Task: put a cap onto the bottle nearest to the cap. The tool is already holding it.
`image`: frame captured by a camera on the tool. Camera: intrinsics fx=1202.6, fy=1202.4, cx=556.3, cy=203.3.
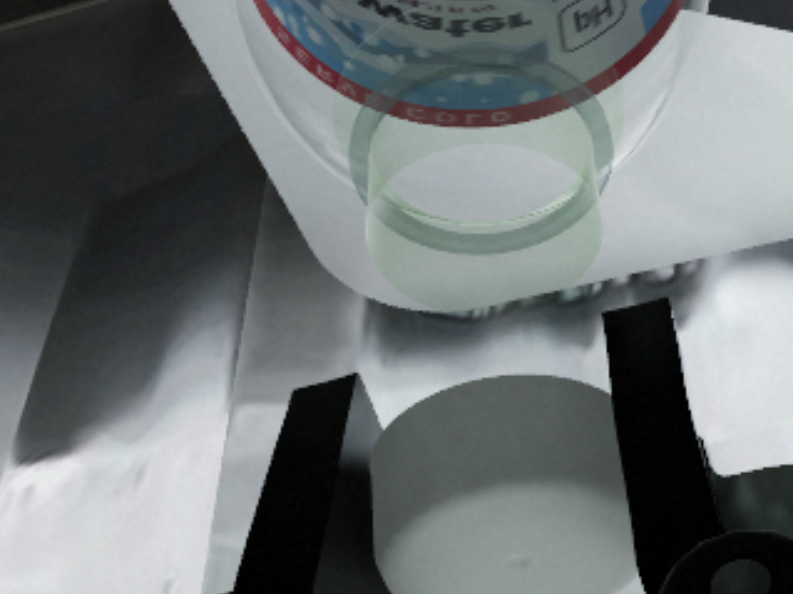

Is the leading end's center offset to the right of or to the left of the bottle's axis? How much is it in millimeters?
Right, 1.2 mm
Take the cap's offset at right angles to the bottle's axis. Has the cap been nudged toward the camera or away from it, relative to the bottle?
Away from it
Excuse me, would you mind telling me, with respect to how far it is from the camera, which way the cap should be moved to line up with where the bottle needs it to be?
Nearer the camera
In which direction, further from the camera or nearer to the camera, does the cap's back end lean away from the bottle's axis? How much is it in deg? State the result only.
0.0°
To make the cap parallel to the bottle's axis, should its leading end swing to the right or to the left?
Right
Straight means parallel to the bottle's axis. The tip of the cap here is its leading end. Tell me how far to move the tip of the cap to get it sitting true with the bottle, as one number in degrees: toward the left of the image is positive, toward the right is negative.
-3.1°
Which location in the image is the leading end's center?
[507, 462]
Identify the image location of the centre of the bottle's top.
[482, 163]
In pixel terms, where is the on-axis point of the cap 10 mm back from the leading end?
[517, 550]
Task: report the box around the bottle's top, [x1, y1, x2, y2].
[348, 55, 612, 256]
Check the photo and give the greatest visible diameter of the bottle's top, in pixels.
265 px
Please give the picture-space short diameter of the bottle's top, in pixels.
197 px
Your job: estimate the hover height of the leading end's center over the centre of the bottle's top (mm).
26.8 mm
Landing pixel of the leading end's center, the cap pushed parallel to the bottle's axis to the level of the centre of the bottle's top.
[498, 270]
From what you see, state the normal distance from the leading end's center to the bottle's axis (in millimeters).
16.6 mm
